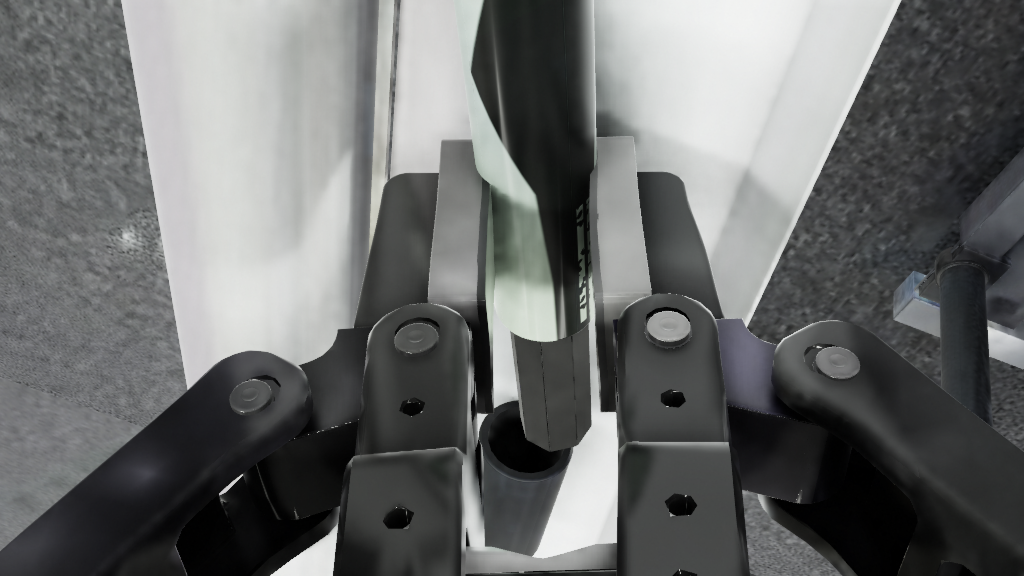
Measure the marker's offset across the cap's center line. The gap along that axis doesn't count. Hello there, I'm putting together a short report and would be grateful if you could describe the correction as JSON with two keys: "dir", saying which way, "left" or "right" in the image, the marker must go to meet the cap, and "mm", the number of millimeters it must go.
{"dir": "left", "mm": 4.5}

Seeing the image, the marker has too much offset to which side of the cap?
The right

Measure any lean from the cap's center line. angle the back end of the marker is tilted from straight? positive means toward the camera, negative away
+3°

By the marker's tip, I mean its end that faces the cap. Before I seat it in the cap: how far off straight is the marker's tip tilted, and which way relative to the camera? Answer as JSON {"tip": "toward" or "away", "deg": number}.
{"tip": "away", "deg": 3}

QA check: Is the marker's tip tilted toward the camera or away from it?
The tip is tilted 3° away from the camera.

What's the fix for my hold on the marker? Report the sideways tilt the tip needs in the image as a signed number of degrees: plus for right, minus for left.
-11°

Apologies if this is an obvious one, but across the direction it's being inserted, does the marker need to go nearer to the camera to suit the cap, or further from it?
nearer

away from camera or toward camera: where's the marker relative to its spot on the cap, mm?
away from camera, 1.5 mm
